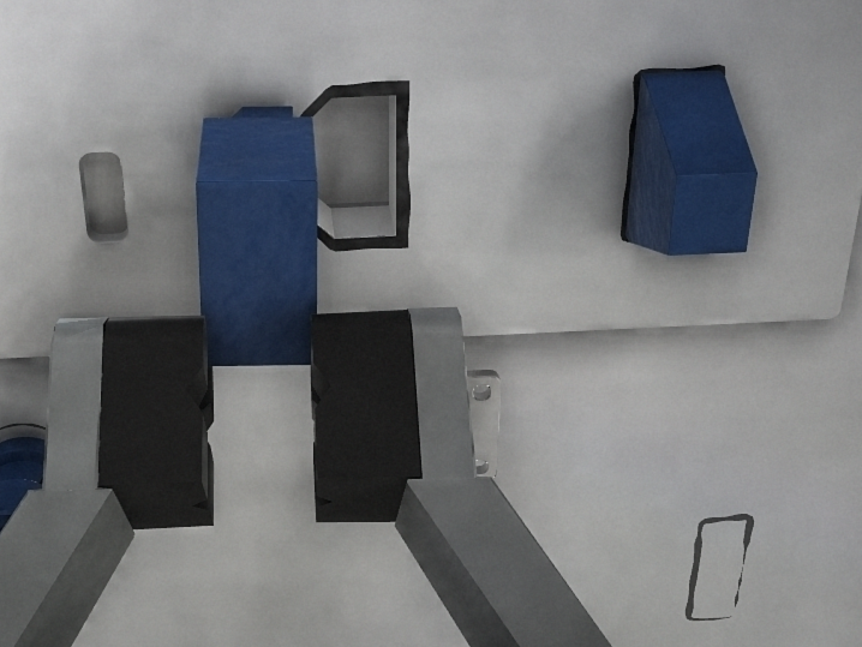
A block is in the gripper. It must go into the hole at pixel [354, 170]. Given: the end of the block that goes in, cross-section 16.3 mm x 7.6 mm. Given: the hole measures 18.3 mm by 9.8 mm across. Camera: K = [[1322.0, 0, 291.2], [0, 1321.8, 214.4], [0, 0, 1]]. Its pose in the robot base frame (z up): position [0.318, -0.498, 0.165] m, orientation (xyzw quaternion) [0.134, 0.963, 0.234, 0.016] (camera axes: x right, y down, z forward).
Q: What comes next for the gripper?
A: Shift the block 10.9 mm to the right and 1.5 mm further from the camera. Then slide it straight in.
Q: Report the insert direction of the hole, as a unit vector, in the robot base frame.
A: [0.00, 0.00, -1.00]
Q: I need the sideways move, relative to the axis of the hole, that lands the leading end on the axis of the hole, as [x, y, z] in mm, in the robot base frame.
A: [-10.4, 3.3, 0.0]
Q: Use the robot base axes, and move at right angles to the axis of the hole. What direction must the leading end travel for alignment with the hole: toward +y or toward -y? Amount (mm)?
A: +y, 3.3 mm
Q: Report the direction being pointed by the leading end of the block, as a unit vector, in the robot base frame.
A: [-0.01, 0.02, -1.00]
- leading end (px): x=259, y=172
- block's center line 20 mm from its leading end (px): x=258, y=253
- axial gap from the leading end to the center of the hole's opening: 1.1 mm
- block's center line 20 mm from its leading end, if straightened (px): x=262, y=256
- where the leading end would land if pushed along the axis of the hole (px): x=259, y=168
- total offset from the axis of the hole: 11.0 mm
